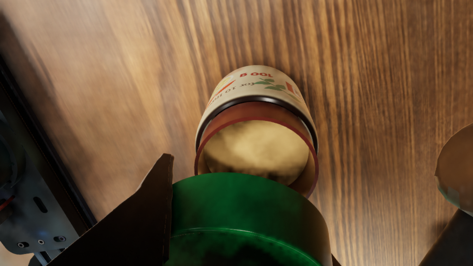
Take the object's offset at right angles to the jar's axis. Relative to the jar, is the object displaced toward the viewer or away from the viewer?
Away from the viewer

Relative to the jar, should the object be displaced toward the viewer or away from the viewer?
Toward the viewer

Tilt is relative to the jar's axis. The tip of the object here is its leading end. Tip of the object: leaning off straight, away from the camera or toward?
Toward

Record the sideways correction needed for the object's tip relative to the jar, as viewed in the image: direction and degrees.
Left, 3°

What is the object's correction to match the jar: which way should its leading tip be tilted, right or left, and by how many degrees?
Left, 3 degrees

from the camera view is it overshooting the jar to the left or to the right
to the left
